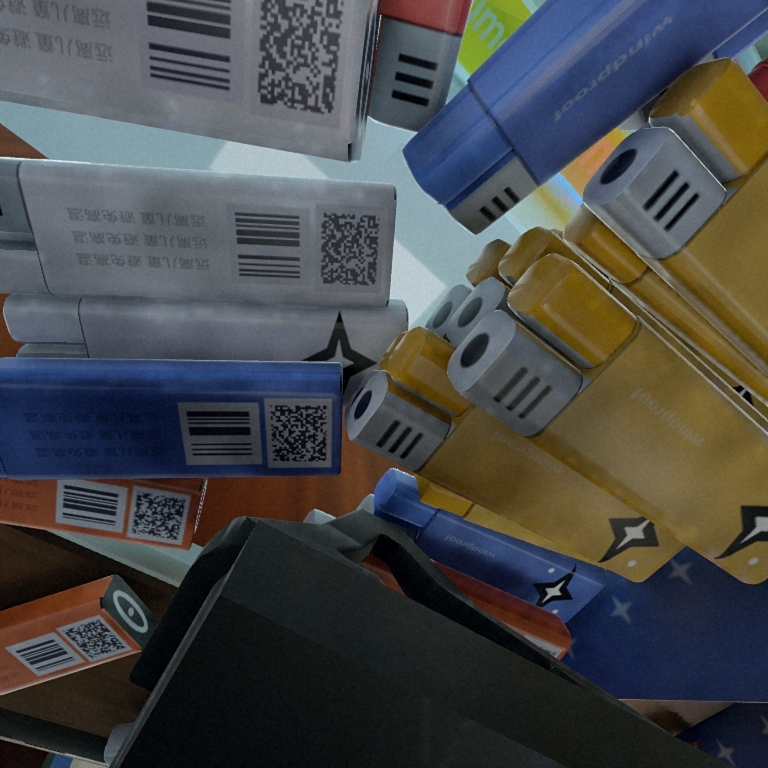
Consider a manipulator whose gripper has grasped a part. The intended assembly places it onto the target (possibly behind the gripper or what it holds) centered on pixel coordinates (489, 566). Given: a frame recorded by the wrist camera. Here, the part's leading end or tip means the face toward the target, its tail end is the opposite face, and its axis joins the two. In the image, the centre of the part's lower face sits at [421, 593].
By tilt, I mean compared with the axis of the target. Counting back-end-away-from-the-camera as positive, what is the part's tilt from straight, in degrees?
-9 degrees
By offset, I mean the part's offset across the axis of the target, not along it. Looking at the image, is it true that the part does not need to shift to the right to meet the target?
No
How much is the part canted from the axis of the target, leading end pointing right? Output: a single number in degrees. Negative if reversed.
-4
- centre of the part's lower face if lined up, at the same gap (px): [495, 581]
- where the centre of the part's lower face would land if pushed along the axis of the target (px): [418, 578]
